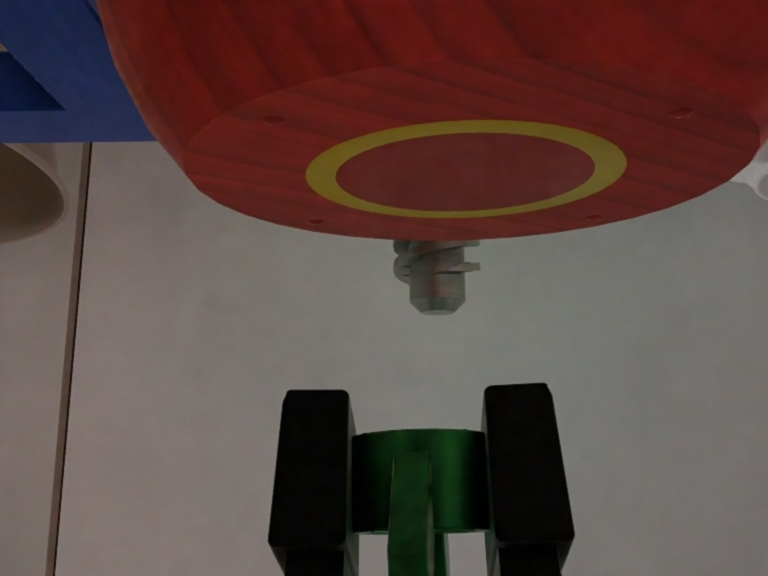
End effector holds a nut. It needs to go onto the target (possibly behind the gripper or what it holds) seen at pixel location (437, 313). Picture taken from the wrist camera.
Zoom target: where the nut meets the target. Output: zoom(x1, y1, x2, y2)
zoom(200, 126, 650, 576)
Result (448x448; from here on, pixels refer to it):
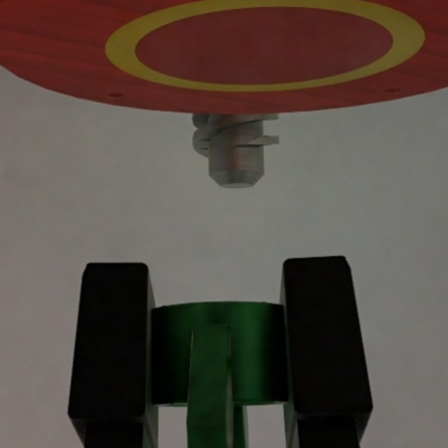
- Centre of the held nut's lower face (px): (218, 309)
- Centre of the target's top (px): (236, 186)
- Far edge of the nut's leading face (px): (219, 319)
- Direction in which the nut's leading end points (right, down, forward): [-0.02, -0.95, 0.30]
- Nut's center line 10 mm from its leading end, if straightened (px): (217, 395)
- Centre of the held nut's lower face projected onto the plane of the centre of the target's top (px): (219, 185)

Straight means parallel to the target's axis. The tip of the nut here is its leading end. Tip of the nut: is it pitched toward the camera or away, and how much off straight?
Away, 5°

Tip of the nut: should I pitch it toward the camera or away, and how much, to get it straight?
Toward, 5°

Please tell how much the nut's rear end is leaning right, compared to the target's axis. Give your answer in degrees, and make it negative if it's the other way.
2

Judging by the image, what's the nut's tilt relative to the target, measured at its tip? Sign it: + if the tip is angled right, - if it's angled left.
-2°

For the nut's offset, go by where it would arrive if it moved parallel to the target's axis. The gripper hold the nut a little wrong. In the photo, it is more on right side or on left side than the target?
Left side

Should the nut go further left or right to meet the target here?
right

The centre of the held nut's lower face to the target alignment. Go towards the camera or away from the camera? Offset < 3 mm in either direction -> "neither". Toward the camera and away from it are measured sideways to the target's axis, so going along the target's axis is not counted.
neither
